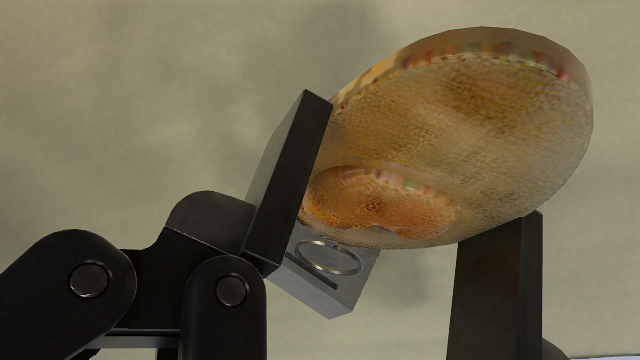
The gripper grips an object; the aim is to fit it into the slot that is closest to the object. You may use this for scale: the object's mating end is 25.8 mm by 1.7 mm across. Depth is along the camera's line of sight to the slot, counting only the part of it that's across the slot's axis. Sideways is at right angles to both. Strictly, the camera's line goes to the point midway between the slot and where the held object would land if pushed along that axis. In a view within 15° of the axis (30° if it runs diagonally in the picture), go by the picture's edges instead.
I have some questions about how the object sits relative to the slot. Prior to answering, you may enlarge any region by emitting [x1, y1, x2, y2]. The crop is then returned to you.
[240, 100, 500, 360]
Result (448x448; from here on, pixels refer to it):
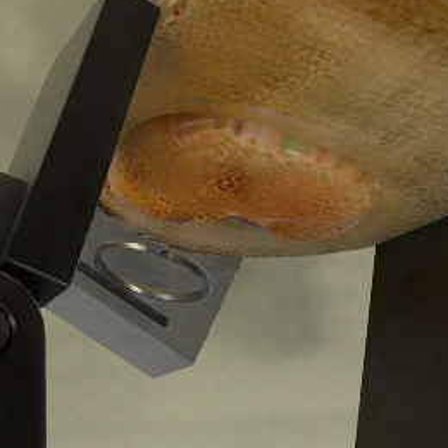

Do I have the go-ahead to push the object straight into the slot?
No. Turn the object 11° clockwise, as seen from its rear end. Shift the object 4 mm farther from the camera. Then push it straight in.

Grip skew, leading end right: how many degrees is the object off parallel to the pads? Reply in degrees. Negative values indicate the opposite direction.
+4

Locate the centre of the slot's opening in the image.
x=122, y=294

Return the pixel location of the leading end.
x=129, y=287

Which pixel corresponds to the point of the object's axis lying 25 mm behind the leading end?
x=175, y=256

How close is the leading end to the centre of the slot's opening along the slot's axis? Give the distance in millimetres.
13 mm

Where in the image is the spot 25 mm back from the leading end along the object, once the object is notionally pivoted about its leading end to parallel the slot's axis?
x=175, y=259

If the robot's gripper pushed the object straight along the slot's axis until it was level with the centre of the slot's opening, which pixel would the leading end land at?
x=110, y=300

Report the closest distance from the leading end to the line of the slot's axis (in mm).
4
